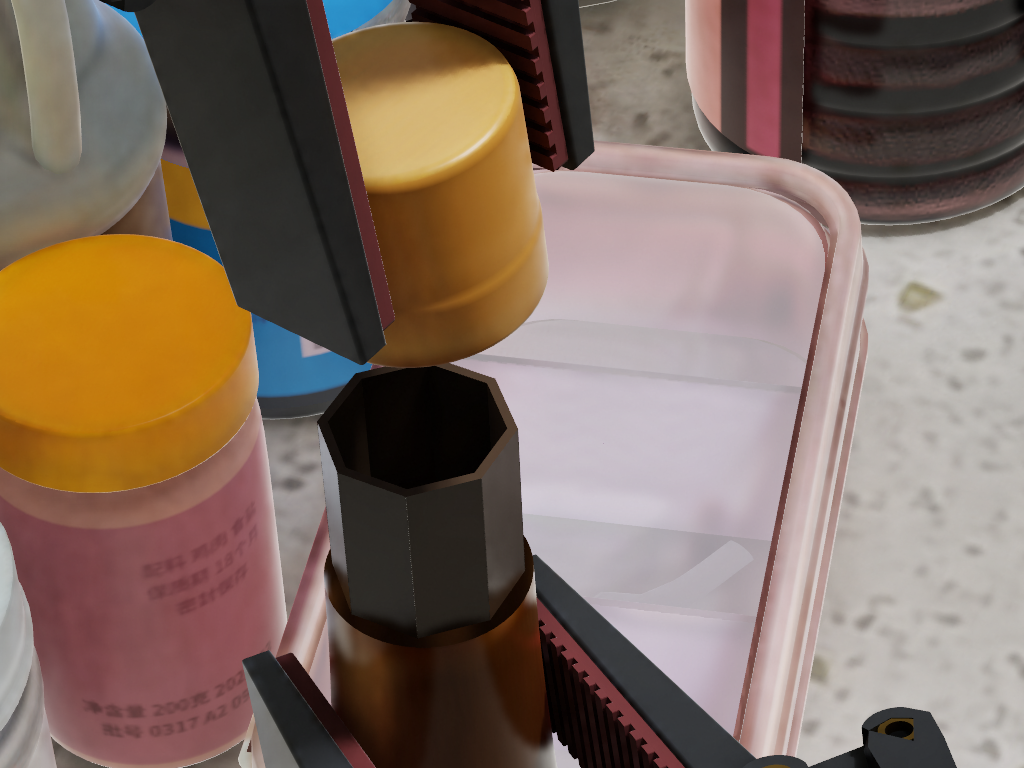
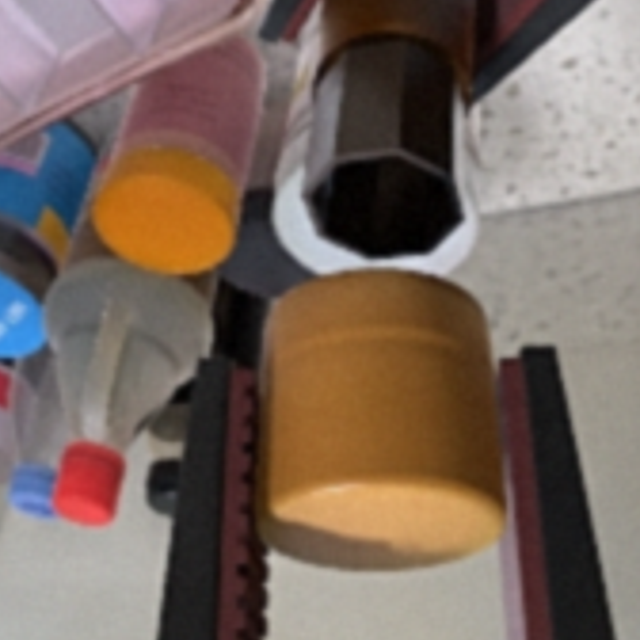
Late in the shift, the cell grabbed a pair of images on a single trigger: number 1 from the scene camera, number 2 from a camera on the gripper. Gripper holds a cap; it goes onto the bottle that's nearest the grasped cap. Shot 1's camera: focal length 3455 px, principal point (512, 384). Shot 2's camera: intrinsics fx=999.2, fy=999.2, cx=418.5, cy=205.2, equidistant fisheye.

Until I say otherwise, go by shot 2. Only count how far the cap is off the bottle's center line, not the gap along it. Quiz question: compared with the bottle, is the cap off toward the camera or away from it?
Toward it
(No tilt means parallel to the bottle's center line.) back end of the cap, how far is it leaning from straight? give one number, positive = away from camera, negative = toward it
+4°
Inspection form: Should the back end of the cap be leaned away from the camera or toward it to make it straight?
The back end should be leaned 4° toward the camera.
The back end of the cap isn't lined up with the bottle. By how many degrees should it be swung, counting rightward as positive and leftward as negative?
-5°
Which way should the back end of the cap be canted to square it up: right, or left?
It should be canted left.
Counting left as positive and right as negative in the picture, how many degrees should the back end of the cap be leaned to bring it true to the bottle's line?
5°
